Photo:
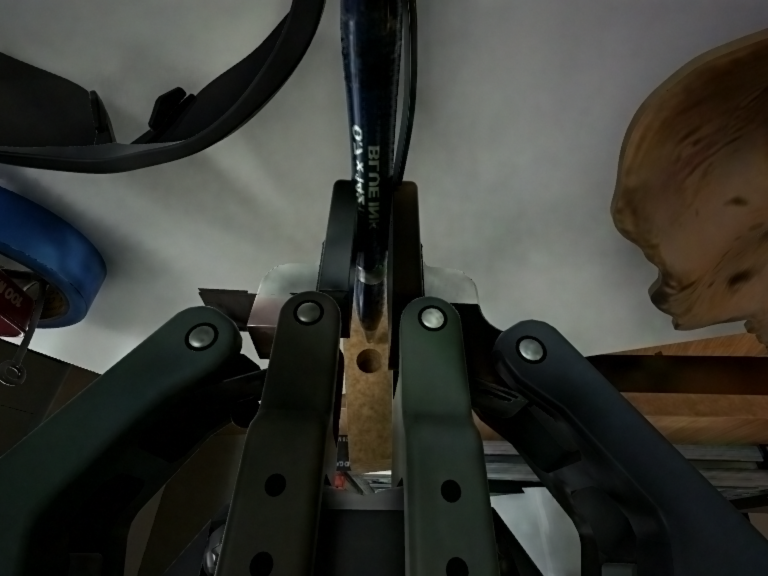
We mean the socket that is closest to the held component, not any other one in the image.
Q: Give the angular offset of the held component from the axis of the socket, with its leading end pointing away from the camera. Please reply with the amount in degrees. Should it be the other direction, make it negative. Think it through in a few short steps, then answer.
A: Leading end at (369, 341)
50 mm back along its center line: (370, 274)
If it were straight, that would be at (367, 274)
The difference has a component of 0.5 px closer to the camera
At about 2.37 px/mm, that's 0.5 / 2.37 = 0.2 mm
Its tail end leans asin(0.2 / 50) = 0° that way
So: 0

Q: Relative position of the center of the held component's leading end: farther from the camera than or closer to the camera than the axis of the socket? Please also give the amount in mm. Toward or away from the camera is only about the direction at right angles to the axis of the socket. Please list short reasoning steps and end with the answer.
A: Leading end at (369, 341), socket at (369, 360)
Gap along the axis ≈ 5.0 mm
Pushed straight in, it lands at (369, 346)
Its miss has a component of 14.6 px farther from the camera
Scale that way ≈ 2.04 px/mm
Offset = 14.6 / 2.04 = 7.2 mm
So: farther, 7.2 mm

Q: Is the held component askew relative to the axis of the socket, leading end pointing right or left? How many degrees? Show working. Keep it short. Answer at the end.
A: Leading end at (369, 341)
50 mm back along its center line: (370, 274)
If it were straight, that would be at (367, 274)
The difference has a component of 2.6 px right
At about 2.96 px/mm, that's 2.6 / 2.96 = 0.9 mm
Its tail end leans asin(0.9 / 50) = 1° that way, so its leading end points left
So: left, 1 degree

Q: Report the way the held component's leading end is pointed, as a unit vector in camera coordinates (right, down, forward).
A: [-0.03, 0.56, 0.82]

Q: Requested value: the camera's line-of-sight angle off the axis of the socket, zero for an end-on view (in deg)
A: 24 degrees
